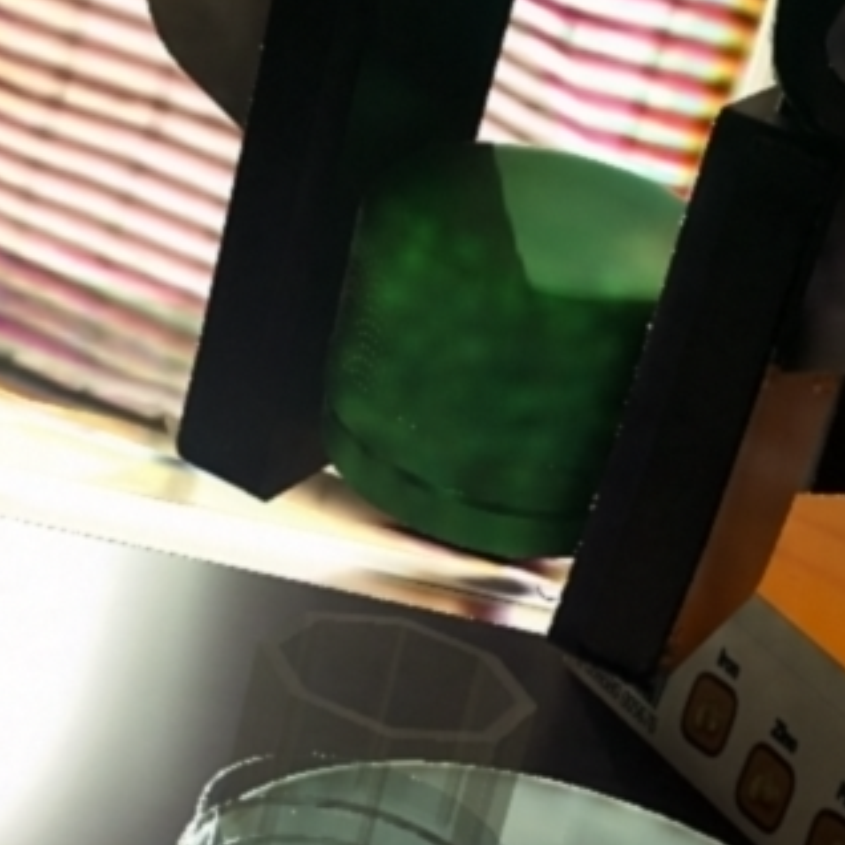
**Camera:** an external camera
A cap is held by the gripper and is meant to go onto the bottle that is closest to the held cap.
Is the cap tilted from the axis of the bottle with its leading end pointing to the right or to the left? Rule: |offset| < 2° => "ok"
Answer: ok

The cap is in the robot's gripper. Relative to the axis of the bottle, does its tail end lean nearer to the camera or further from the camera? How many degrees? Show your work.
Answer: If it were straight, the cap would be seen about 72° from end-on
It's seen about 59° from end-on
Its tail end leans 72 - 59 = 13° nearer to the camera, so its leading end points further from the camera
Answer: nearer, 13°
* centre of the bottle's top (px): (397, 673)
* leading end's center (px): (494, 454)
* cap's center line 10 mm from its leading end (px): (525, 331)
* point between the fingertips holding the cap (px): (461, 531)
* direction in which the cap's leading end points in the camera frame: [-0.16, 0.84, 0.53]
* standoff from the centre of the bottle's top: 18.0 mm
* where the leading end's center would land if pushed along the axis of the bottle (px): (434, 681)
